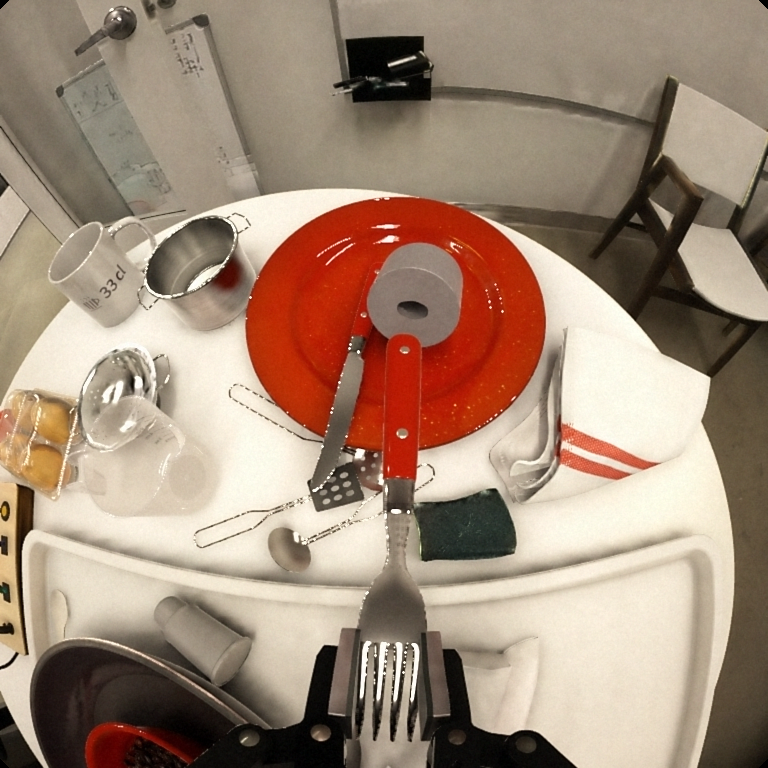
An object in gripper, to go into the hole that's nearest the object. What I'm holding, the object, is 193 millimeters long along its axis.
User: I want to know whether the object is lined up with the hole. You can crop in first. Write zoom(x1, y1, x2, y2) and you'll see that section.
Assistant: zoom(280, 260, 480, 460)
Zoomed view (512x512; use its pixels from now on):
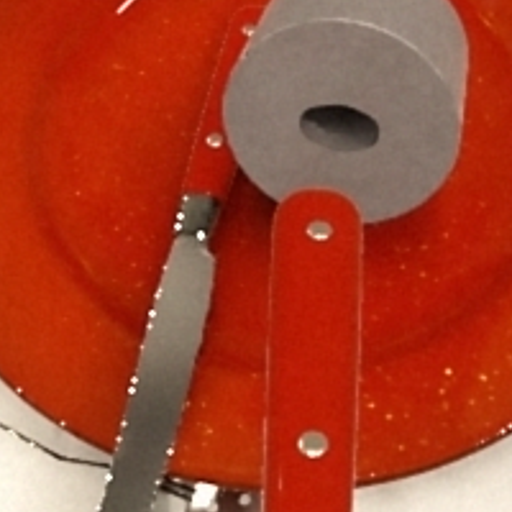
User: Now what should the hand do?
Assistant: Swing the object's rear end 10 degrees left and 4 degrees toward the camera, pivoting on its leading end. Shift the object 5 mm away from the camera. Then slide it straight in.
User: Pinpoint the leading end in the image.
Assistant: (318, 194)
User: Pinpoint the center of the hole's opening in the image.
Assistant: (339, 128)
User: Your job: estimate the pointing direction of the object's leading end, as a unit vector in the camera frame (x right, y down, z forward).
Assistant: [0.06, -0.76, 0.65]
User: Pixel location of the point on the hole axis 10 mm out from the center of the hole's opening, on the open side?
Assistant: (332, 149)
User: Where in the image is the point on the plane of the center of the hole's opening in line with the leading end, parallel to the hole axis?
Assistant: (343, 113)
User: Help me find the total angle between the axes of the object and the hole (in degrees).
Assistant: 11 degrees
